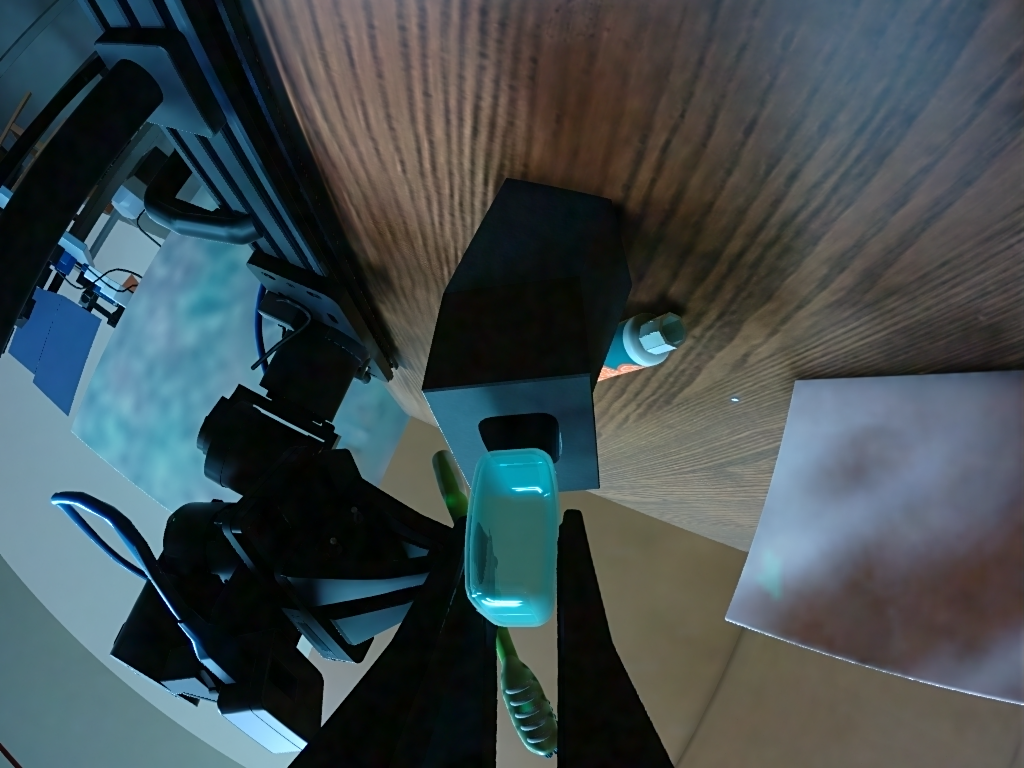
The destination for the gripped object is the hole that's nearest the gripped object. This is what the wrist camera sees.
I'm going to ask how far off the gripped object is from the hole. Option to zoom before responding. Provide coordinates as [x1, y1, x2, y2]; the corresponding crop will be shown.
[300, 340, 660, 700]
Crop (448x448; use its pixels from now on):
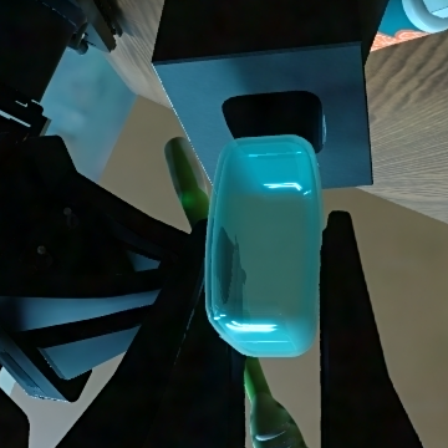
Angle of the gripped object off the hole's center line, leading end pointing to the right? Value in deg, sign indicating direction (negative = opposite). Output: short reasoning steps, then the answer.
Leading end at [274, 162]
30 mm back along its center line: [267, 312]
If it were straight, that would be at [269, 313]
The difference has a component of 2.6 px to the left
At about 6.09 px/mm, that's 2.6 / 6.09 = 0.4 mm
Its rear end leans asin(0.4 / 30) = 1° that way, so its leading end points to the right
=> +1
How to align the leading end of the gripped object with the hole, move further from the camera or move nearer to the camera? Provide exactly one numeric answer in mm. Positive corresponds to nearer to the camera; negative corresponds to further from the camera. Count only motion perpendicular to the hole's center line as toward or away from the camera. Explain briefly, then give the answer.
Leading end at [274, 162], hole at [277, 128]
Gap along the axis ≈ 10.5 mm
Pushed straight in, it lands at [275, 117]
Its miss has a component of 10.6 px nearer to the camera
Scale that way ≈ 2.87 px/mm
Offset = 10.6 / 2.87 = 3.7 mm
=> -3.7
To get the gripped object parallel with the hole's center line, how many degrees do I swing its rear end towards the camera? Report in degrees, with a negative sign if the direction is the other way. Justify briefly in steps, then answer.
If it were straight, the gripped object would be seen about 58° from end-on
It's seen about 57° from end-on
Its rear end leans 58 - 57 = 1° nearer to the camera, so its leading end points further from the camera
=> -1
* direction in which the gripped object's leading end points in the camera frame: [0.05, -0.72, 0.69]
